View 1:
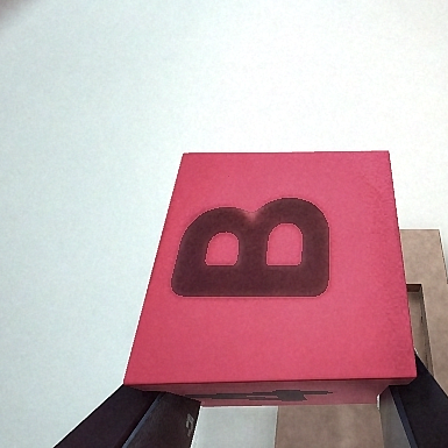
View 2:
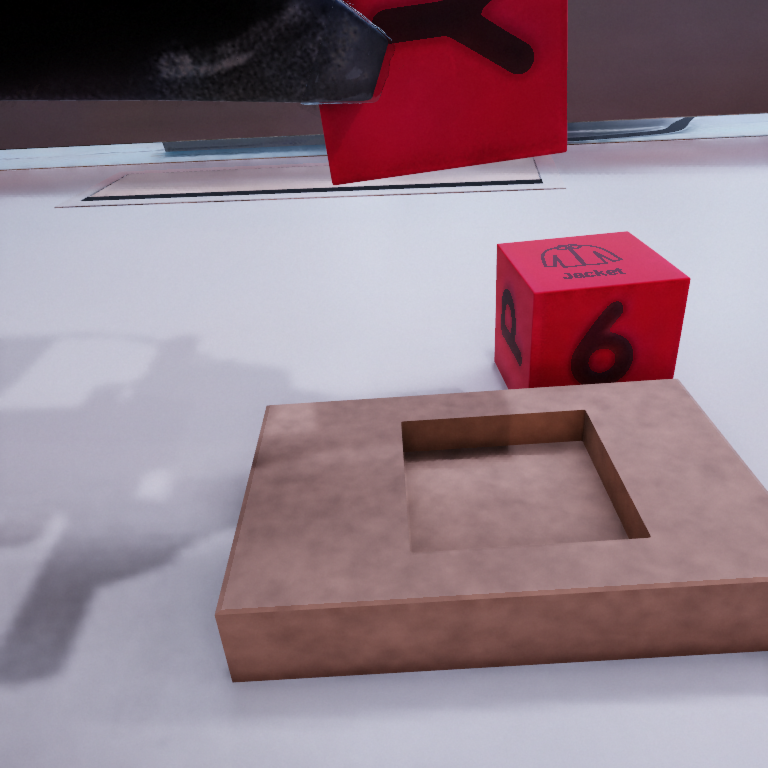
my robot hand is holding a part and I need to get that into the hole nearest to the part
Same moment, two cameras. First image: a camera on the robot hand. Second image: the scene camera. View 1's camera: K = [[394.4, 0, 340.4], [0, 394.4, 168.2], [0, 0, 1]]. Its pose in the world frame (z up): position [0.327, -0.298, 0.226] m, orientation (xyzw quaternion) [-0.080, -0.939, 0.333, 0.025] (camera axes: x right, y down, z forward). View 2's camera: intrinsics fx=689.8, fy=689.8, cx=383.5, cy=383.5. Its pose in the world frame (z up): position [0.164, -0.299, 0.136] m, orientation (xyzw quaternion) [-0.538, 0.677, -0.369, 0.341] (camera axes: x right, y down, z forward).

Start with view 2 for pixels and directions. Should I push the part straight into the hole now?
Not yet. Swing the part's tail end 4 degrees right, pivoting on its leading end. Shift the part 18.3 mm right and 25.8 mm toward the camera. Then guide it straight in.

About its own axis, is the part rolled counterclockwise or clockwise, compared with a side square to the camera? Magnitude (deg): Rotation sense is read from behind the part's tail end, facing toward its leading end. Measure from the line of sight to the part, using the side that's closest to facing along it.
5 degrees counterclockwise

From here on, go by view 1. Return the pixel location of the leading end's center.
(298,312)

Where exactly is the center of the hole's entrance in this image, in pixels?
(372,337)

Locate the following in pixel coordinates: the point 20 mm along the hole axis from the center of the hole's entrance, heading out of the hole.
(374,324)

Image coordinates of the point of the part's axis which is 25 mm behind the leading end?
(291,285)

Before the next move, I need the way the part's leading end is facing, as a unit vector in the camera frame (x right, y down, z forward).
[-0.01, 0.58, 0.82]

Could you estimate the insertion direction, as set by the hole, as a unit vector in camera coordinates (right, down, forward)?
[0.01, 0.63, 0.78]

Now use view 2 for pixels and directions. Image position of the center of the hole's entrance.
(509,471)

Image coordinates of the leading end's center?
(436,145)

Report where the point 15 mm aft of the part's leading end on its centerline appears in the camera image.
(430,78)

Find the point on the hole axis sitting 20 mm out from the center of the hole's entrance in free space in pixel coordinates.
(511,407)

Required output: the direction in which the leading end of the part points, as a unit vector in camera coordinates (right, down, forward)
[0.13, 0.85, 0.51]

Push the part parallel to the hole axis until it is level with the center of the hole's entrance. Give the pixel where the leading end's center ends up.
(443,418)

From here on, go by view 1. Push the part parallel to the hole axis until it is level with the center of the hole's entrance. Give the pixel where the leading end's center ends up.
(313,370)
